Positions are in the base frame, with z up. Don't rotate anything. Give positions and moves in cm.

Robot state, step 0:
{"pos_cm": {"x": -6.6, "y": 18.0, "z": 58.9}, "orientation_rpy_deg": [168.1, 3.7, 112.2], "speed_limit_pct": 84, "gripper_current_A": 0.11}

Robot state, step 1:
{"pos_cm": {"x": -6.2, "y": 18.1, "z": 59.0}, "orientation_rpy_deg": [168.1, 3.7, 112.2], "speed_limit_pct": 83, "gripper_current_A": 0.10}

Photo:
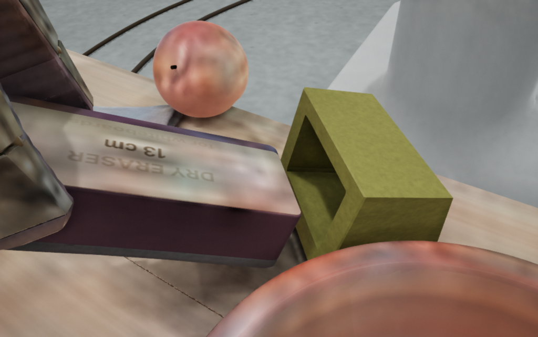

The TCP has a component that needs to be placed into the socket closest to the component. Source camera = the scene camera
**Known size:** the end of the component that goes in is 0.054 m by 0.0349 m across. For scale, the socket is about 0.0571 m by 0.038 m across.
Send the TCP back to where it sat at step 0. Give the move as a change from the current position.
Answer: {"x": -0.4, "y": -0.1, "z": -0.1}
